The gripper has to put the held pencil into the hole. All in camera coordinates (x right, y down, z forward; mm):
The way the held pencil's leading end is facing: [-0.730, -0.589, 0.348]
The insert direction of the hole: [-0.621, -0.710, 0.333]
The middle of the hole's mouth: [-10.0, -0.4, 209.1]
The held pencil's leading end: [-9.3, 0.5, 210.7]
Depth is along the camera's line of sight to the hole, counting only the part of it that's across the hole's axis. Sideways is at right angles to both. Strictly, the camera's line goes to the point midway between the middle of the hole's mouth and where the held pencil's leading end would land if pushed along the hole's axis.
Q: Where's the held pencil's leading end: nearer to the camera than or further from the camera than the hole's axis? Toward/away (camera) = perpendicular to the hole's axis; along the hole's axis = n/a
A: further

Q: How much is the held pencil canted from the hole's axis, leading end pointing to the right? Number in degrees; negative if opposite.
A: -9.3

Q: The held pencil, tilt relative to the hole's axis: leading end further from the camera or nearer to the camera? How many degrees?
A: further, 1.5°
